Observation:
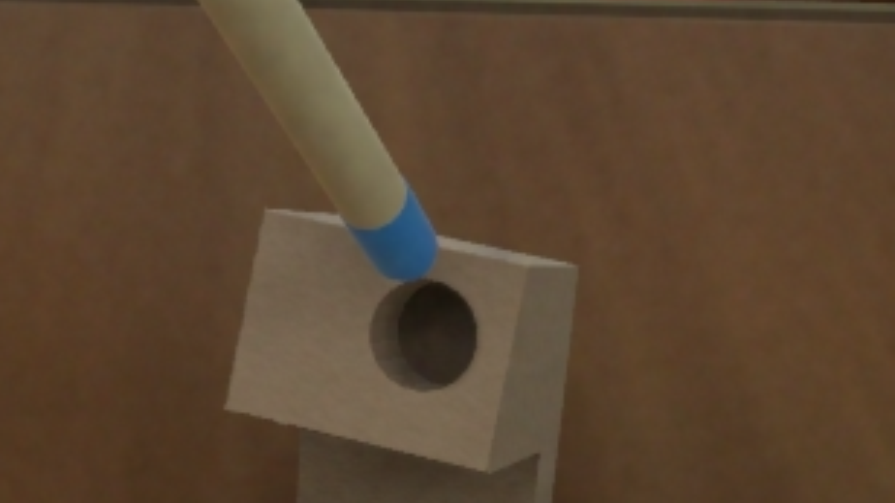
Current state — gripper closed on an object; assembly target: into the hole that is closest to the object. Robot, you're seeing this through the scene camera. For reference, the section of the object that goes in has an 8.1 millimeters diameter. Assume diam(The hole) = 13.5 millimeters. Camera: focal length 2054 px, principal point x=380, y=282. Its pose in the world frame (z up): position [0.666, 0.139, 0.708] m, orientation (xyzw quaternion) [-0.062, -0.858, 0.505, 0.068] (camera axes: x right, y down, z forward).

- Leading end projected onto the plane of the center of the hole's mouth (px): x=440, y=258
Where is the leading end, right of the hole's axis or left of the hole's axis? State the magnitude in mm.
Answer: 2 mm right
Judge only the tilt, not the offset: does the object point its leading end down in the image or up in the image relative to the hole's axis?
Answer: Down
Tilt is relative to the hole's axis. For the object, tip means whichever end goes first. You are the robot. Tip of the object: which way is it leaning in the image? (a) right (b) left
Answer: a
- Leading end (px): x=409, y=258
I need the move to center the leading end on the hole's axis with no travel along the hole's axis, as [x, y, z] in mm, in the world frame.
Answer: [2.2, 3.5, -8.4]
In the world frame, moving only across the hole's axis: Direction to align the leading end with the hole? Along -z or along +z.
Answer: -z
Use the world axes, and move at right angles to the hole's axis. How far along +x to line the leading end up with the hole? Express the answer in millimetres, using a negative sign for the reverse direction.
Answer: 2
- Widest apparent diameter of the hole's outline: 113 px
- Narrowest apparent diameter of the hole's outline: 107 px
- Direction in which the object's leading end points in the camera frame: [0.29, 0.43, 0.85]
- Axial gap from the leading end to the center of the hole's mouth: 14 mm
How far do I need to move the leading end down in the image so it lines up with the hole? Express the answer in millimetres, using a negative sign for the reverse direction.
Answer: 9
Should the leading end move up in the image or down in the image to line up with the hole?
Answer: Down
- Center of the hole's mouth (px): x=423, y=335
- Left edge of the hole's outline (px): x=368, y=334
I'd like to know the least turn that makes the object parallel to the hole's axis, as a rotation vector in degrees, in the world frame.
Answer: [-23, 9, 7]
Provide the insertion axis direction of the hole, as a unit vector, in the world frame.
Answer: [-0.45, -0.78, -0.44]
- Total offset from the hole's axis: 9 mm
